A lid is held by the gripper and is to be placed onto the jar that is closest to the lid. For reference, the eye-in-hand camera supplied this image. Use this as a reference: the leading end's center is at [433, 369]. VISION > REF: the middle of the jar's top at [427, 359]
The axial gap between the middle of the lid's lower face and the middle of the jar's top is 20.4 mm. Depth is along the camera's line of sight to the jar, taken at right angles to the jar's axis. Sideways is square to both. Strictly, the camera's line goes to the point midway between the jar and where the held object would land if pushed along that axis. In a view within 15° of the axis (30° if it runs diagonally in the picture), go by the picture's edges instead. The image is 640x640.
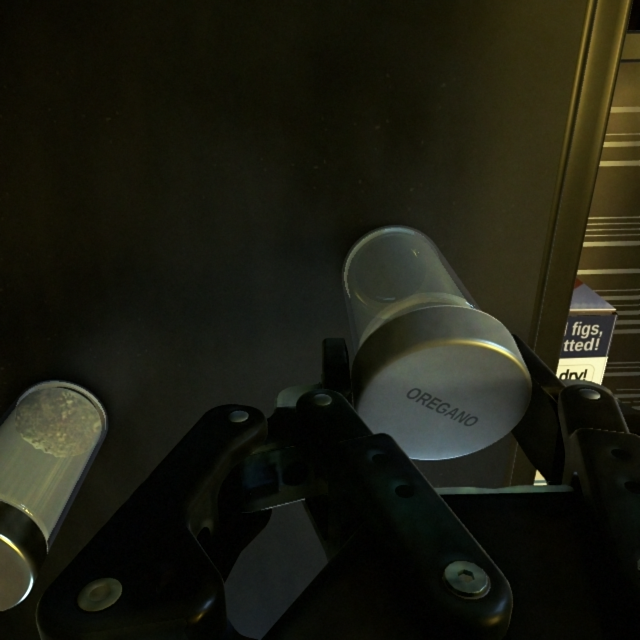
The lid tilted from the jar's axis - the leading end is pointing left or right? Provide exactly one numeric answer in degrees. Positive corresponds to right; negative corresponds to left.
6
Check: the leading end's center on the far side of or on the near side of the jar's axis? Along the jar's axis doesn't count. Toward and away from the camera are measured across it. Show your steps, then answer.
Leading end at [433, 369], jar at [427, 359]
Gap along the axis ≈ 20.4 mm
Pushed straight on, it lands at [418, 334]
Its miss has a component of 26.7 px to the near side
Scale that way ≈ 2.78 px/mm
Offset = 26.7 / 2.78 = 9.6 mm
So: Near side
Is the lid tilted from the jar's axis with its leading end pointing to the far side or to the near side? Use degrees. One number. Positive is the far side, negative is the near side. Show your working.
Leading end at [433, 369]
10 mm back along its center line: [440, 396]
If it were straight, that would be at [441, 389]
The difference has a component of 6.2 px to the far side
At about 3.2 px/mm, that's 6.2 / 3.2 = 1.9 mm
Its tail end leans asin(1.9 / 10) = 11° that way, so its leading end points to the near side
So: -11
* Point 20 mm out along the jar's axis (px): [442, 395]
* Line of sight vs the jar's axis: 33 deg
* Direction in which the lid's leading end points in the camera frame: [-0.02, -0.63, 0.78]
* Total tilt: 13 deg
